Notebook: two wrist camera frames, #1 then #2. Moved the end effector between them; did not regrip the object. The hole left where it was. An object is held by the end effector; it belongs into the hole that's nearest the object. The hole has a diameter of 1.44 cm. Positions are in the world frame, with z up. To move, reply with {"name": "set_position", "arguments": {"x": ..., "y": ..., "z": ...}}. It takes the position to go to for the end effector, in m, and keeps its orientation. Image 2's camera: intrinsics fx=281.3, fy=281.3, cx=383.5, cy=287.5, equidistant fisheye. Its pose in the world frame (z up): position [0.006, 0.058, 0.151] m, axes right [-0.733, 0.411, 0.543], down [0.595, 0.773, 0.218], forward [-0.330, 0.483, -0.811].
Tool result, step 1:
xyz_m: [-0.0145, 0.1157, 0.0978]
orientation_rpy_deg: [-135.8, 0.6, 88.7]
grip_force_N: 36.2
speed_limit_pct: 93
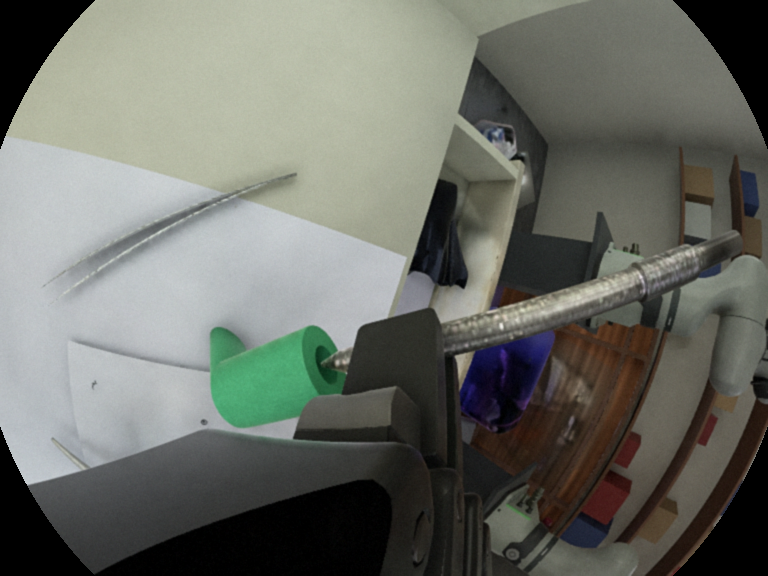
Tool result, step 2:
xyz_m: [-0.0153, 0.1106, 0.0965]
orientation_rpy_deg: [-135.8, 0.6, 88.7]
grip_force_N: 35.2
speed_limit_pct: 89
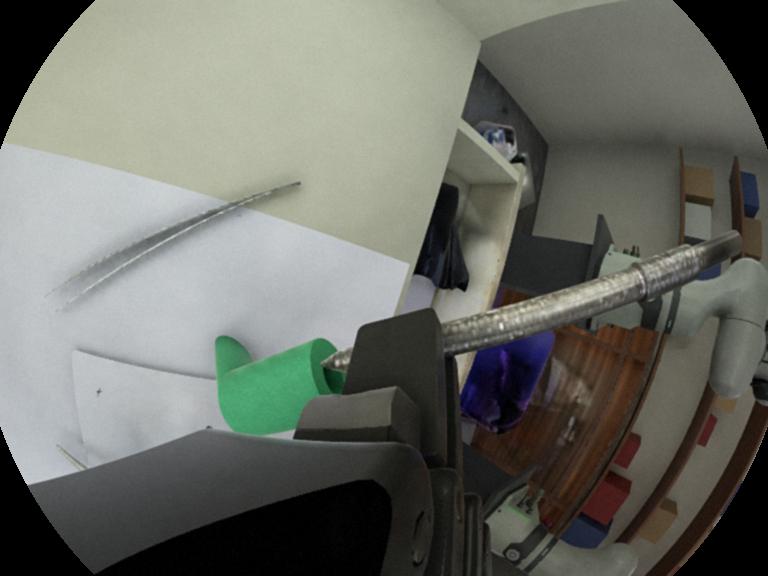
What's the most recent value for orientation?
[-135.8, 0.6, 88.7]
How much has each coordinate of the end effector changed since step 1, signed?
[-0.0008, -0.0051, -0.0013]
